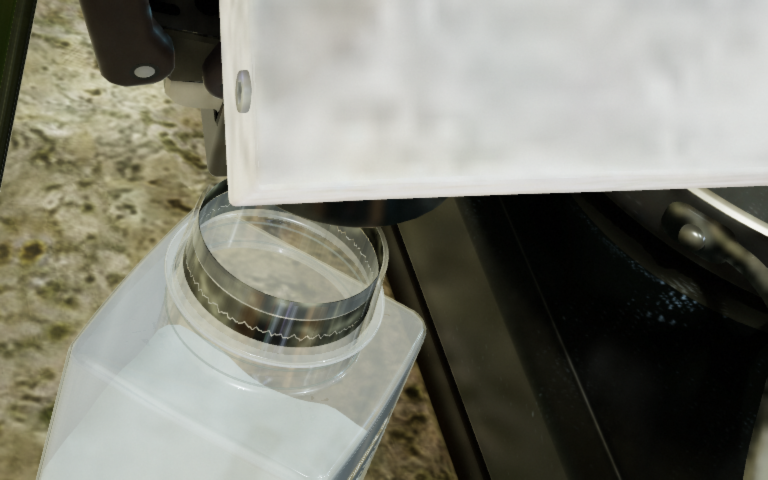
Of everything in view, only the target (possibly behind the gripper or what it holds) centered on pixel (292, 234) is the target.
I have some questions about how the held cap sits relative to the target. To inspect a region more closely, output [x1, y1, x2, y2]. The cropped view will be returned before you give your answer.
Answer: [20, 10, 490, 480]
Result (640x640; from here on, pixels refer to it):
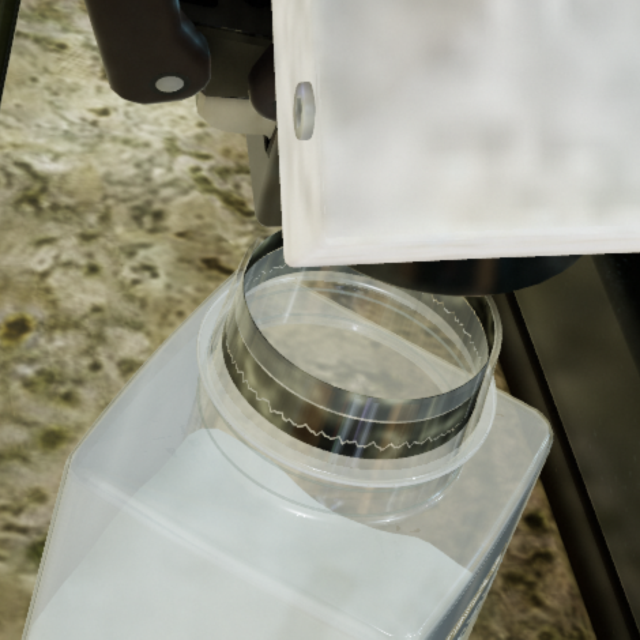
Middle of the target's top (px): (370, 305)
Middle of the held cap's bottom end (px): (441, 187)
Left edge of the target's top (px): (239, 259)
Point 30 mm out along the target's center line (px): (415, 178)
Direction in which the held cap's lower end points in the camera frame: [-0.15, 0.73, 0.67]
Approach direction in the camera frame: [-0.28, 0.71, 0.64]
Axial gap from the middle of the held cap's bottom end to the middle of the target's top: 34.6 mm
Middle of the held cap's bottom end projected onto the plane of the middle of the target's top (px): (388, 334)
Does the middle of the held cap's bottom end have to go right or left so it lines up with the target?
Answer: Left
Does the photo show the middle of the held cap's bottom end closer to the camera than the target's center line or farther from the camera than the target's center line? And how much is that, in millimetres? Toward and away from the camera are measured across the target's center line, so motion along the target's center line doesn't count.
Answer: Closer, 5.7 mm
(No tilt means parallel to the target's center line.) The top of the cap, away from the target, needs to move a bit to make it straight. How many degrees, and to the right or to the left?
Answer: 7.7° to the right
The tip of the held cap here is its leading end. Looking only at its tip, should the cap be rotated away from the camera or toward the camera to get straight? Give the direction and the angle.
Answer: Toward the camera, 1.8°
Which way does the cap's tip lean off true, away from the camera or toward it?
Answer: Away
